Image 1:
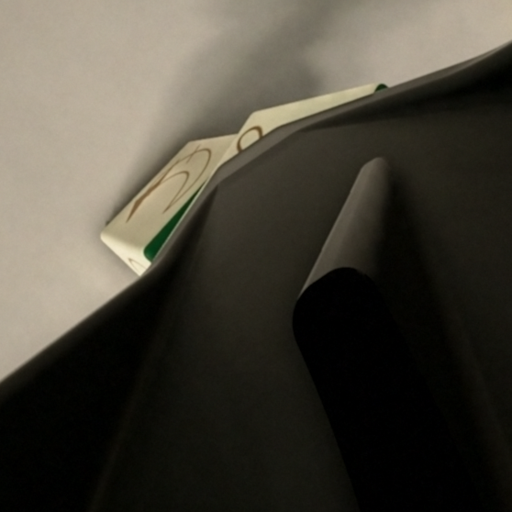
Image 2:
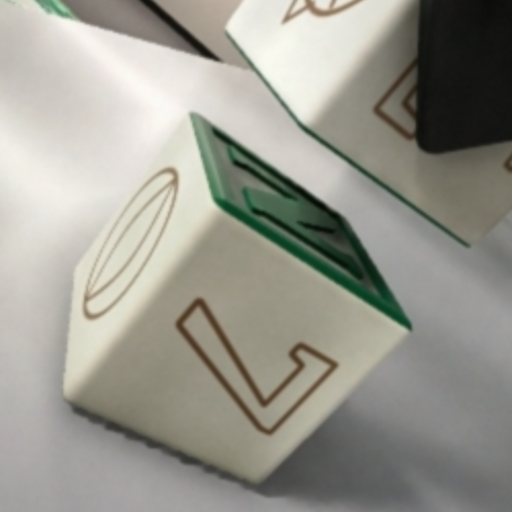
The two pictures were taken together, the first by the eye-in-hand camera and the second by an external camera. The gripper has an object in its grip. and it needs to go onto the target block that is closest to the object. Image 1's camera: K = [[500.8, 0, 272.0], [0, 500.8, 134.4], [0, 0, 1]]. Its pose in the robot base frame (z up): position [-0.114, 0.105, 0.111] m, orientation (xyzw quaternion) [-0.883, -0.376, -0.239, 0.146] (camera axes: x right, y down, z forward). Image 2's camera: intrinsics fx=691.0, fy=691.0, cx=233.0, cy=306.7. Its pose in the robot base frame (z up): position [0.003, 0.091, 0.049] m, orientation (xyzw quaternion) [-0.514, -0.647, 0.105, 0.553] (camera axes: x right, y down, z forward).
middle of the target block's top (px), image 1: (253,243)
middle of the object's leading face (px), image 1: (270,236)
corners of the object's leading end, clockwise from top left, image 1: (251,108), (365,212), (288,365), (143,269)
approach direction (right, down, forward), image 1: [-0.53, 0.08, 0.84]
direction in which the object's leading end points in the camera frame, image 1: [-0.53, 0.08, 0.85]
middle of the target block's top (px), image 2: (297,210)
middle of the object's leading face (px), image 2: (341,138)
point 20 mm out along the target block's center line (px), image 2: (410,77)
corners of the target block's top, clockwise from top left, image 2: (189,103), (349,217), (421,333), (216,198)
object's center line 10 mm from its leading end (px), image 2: (398,70)
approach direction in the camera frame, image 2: [-0.61, 0.70, 0.37]
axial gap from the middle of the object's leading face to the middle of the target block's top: 9.7 mm
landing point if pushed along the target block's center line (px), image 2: (291,199)
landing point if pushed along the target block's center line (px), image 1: (241,231)
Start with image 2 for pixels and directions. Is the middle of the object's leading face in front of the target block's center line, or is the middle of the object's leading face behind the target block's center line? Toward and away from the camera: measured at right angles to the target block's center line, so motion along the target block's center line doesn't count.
behind
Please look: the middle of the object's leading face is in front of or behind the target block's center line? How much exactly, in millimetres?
3.0 mm behind
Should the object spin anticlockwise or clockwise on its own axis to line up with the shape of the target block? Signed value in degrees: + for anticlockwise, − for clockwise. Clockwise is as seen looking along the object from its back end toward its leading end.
-9
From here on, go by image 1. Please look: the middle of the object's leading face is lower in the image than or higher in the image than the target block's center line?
higher
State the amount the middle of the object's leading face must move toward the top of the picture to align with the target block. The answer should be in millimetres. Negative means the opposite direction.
-1.7
